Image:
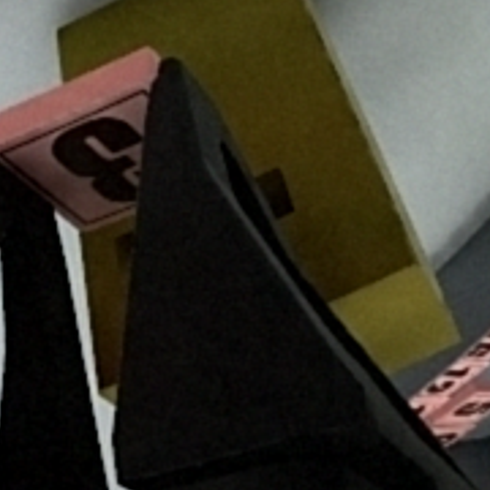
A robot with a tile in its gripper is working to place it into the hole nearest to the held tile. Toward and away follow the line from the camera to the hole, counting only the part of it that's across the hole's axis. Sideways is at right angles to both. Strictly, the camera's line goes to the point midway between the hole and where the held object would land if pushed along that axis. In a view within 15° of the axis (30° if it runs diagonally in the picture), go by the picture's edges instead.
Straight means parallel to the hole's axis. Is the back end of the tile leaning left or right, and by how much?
Left, 4°
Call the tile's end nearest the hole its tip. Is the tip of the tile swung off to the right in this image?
Yes.
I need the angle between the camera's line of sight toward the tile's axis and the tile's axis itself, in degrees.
40°
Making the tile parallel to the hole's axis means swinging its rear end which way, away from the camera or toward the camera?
away
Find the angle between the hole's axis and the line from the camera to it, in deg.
39°
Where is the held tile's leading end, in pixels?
(156, 188)
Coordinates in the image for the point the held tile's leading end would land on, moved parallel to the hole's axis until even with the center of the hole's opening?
(194, 231)
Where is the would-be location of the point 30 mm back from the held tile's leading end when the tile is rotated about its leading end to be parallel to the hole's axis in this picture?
(68, 86)
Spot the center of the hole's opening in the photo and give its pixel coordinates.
(200, 226)
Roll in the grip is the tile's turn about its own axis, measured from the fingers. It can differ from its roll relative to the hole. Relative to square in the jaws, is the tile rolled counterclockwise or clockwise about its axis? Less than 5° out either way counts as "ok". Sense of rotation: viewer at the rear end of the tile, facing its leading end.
ok
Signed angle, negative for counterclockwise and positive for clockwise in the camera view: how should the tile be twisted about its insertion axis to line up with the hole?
-4°
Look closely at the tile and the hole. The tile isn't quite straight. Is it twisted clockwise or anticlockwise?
clockwise
